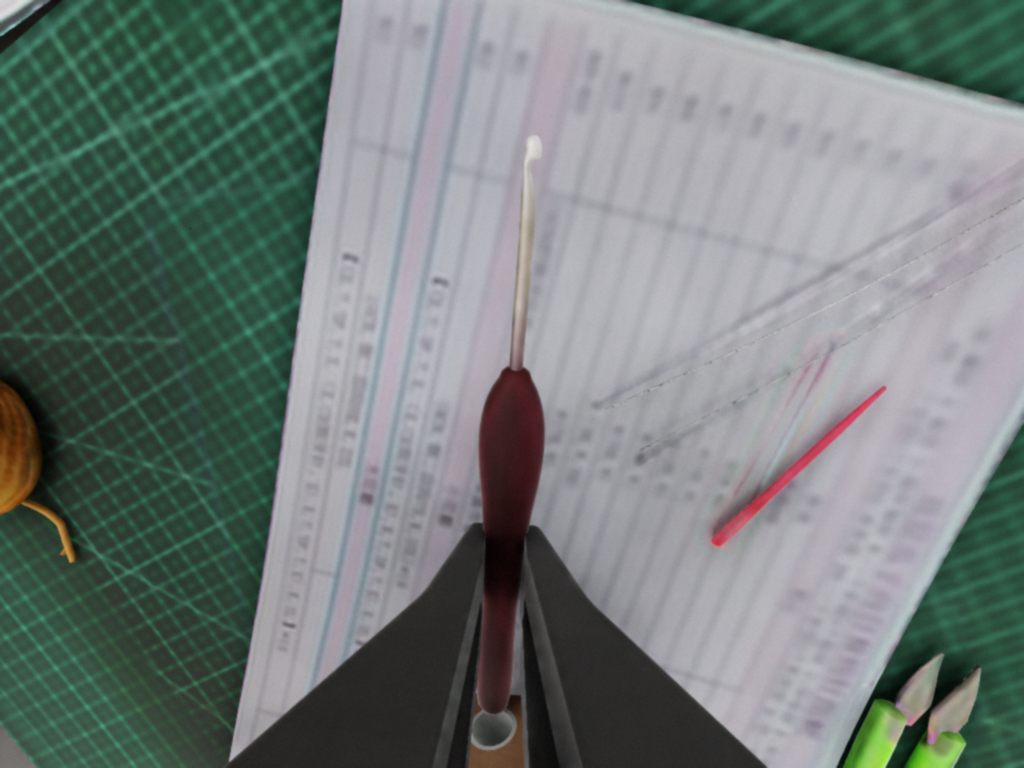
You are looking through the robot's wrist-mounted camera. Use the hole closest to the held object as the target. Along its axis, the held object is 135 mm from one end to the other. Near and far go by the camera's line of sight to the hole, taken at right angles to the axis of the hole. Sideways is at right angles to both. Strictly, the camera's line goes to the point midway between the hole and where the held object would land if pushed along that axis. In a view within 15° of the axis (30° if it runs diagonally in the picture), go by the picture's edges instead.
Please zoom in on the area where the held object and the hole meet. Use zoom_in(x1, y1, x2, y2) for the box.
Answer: zoom_in(390, 618, 540, 768)
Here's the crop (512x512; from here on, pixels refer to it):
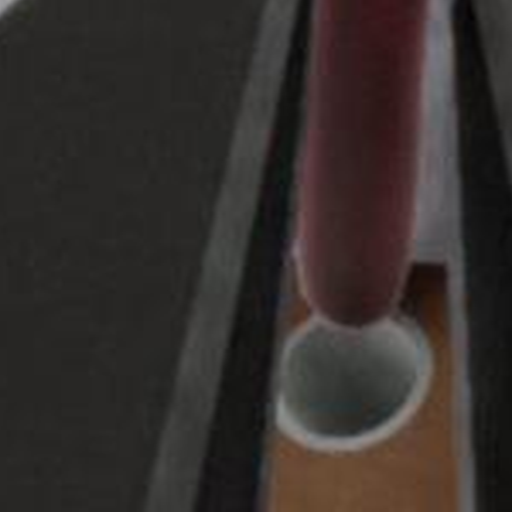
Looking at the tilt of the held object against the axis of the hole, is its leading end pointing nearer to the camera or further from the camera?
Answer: further
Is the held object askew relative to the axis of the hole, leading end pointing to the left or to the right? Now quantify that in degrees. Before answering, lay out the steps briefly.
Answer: Leading end at [350, 302]
30 mm back along its center line: [368, 54]
If it were straight, that would be at [222, 56]
The difference has a component of 128.2 px to the right
At about 15.39 px/mm, that's 128.2 / 15.39 = 8.3 mm
Its back end leans asin(8.3 / 30) = 16° that way, so its leading end points to the left
Answer: left, 16°
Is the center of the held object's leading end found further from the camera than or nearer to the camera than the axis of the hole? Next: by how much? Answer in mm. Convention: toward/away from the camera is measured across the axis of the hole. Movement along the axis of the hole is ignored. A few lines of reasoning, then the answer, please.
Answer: Leading end at [350, 302], hole at [349, 374]
Gap along the axis ≈ 0.9 mm
Pushed straight in, it lands at [353, 308]
Its miss has a component of 50.4 px further from the camera
Scale that way ≈ 12.49 px/mm
Offset = 50.4 / 12.49 = 4.0 mm
Answer: further, 4.0 mm
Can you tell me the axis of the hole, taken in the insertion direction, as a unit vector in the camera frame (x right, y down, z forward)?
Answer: [0.27, 0.84, 0.47]
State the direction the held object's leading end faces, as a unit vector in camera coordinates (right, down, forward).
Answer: [-0.06, 0.86, 0.50]
